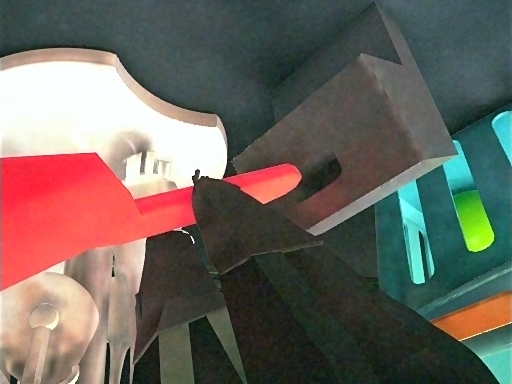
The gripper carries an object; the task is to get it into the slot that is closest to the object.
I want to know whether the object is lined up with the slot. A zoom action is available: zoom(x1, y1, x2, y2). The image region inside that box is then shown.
zoom(110, 50, 410, 350)
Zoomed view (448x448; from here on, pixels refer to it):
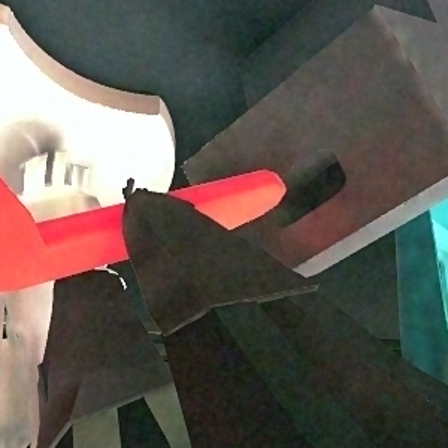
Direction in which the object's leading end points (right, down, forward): [0.60, -0.13, 0.79]
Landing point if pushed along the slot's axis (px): [273, 195]
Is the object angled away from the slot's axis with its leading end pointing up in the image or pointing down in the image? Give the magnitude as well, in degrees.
Up, 1°
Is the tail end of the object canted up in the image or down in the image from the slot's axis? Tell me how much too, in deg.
Down, 1°
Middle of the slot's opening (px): [300, 189]
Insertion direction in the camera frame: [0.61, -0.10, 0.79]
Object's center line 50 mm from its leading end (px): [112, 228]
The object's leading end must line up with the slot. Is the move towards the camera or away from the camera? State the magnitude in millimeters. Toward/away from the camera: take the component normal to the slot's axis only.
Towards, 8 mm
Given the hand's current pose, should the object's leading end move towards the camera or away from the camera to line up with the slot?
Towards
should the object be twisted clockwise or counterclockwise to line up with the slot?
clockwise
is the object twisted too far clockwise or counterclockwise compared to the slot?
counterclockwise
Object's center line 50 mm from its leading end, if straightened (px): [109, 220]
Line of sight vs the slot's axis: 31°
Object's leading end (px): [268, 196]
